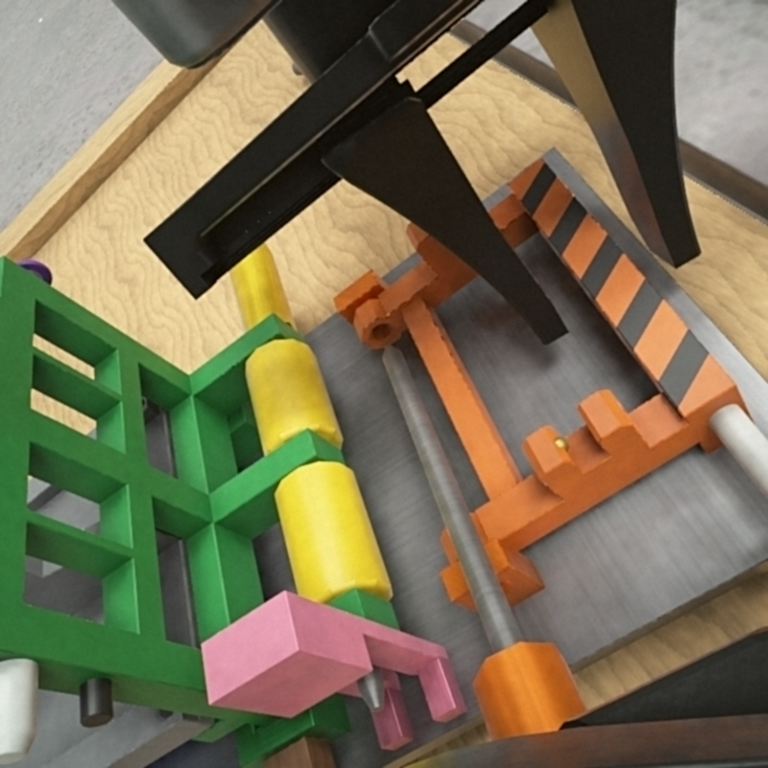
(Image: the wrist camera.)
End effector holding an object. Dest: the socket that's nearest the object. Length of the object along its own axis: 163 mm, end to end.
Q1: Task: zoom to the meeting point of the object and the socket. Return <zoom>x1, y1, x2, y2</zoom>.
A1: <zoom>350, 310, 460, 420</zoom>
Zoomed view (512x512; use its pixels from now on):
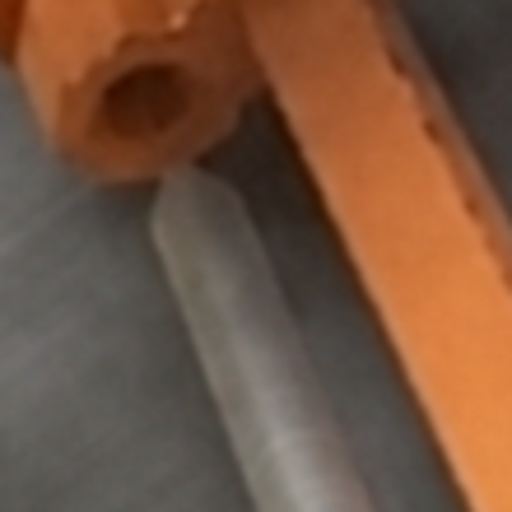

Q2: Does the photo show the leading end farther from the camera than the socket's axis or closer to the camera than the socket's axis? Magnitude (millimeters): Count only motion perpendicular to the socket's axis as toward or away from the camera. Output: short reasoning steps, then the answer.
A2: Leading end at x=182, y=179, socket at x=149, y=109
Gap along the axis ≈ 4.8 mm
Pushed straight in, it lands at x=161, y=131
Its miss has a component of 24.4 px farther from the camera
Scale that way ≈ 10.36 px/mm
Offset = 24.4 / 10.36 = 2.4 mm
Final answer: farther, 2.4 mm

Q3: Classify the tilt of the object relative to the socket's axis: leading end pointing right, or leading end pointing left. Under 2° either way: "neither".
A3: neither

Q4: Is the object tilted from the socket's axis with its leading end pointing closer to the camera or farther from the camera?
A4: farther
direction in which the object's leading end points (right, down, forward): [-0.19, -0.54, 0.82]
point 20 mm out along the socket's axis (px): x=241, y=319
